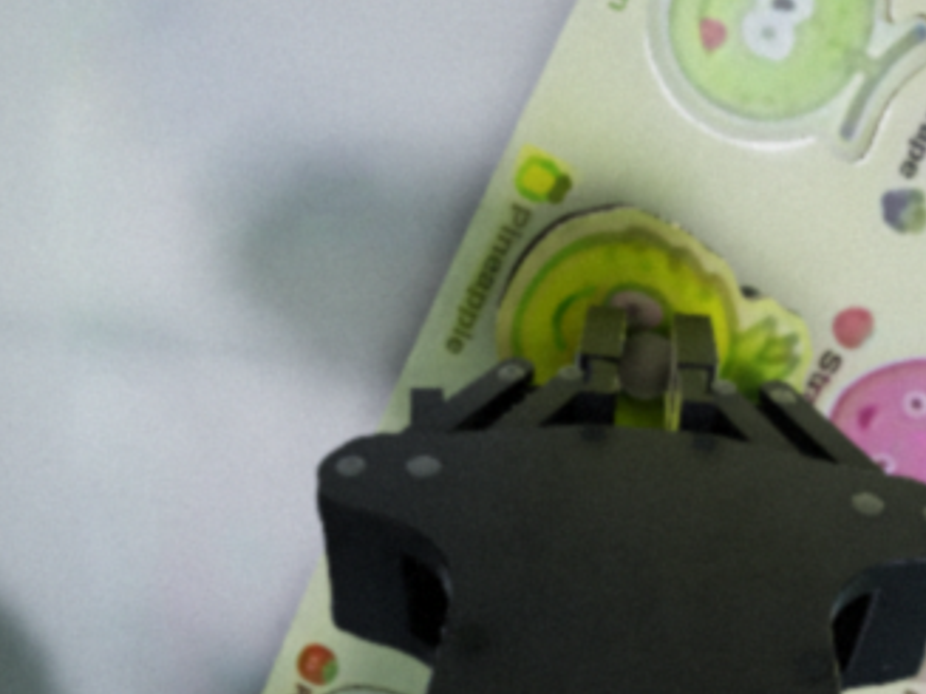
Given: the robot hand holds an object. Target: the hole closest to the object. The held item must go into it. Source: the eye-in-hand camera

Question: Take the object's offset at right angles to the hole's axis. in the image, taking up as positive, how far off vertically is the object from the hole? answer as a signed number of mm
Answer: +1.4 mm

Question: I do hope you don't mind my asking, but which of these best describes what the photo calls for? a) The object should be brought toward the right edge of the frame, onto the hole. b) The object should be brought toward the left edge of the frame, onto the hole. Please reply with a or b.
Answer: b

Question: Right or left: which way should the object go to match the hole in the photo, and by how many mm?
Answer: Left, 2.4 mm

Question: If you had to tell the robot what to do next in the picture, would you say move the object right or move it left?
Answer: I'd say move it left.

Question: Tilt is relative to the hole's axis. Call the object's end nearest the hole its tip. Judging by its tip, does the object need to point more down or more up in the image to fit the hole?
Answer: down
